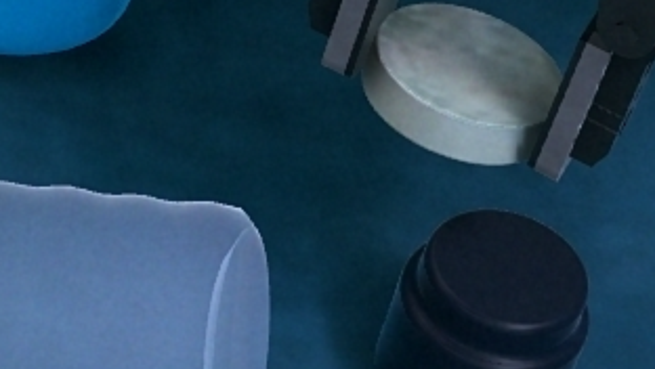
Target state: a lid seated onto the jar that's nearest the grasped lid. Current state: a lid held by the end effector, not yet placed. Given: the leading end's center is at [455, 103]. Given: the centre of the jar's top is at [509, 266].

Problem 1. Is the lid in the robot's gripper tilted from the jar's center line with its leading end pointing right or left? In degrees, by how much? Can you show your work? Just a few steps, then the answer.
Leading end at [455, 103]
10 mm back along its center line: [471, 64]
If it were straight, that would be at [468, 67]
The difference has a component of 1.6 px right
At about 5.04 px/mm, that's 1.6 / 5.04 = 0.3 mm
Its top leans asin(0.3 / 10) = 2° that way, so its leading end points left
Answer: left, 2°
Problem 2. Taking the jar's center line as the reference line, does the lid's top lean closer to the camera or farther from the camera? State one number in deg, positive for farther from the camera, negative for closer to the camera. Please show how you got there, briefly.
Leading end at [455, 103]
10 mm back along its center line: [471, 64]
If it were straight, that would be at [468, 67]
The difference has a component of 4.7 px farther from the camera
At about 3.28 px/mm, that's 4.7 / 3.28 = 1.4 mm
Its top leans asin(1.4 / 10) = 8° that way, so its leading end points closer to the camera
Answer: 8
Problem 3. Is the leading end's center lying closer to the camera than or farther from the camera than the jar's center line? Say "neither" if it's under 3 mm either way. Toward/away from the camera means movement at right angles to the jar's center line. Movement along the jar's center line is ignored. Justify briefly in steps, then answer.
Leading end at [455, 103], jar at [509, 266]
Gap along the axis ≈ 29.3 mm
Pushed straight on, it lands at [418, 205]
Its miss has a component of 25.8 px farther from the camera
Scale that way ≈ 3.32 px/mm
Offset = 25.8 / 3.32 = 7.8 mm
Answer: farther
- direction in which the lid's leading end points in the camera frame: [-0.32, 0.75, 0.58]
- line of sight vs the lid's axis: 57°
